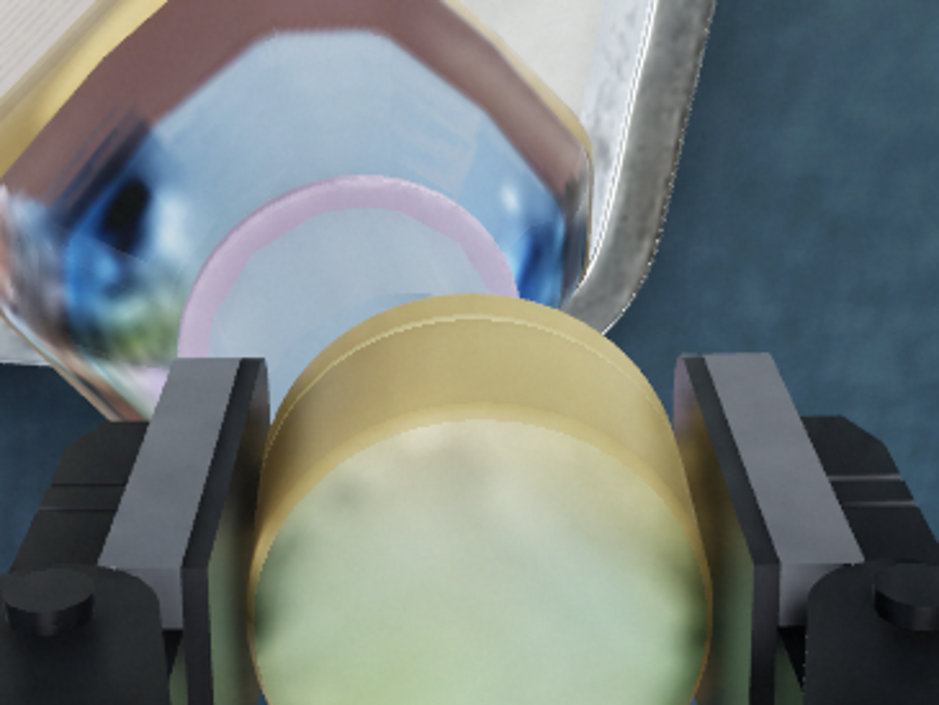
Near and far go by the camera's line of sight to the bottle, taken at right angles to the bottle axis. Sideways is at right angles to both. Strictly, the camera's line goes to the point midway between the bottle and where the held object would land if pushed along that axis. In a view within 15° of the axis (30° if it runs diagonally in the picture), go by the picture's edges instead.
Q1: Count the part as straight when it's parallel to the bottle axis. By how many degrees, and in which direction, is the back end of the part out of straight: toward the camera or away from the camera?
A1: 7°, toward the camera
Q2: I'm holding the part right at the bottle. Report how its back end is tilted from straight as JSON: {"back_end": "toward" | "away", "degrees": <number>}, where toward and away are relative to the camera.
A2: {"back_end": "toward", "degrees": 7}
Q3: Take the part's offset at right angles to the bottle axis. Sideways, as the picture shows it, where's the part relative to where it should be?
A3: Too far right
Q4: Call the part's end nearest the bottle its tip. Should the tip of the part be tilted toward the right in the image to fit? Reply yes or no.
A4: no
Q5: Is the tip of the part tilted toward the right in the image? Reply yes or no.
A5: yes
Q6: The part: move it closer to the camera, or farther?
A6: Farther
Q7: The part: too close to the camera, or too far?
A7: Too close
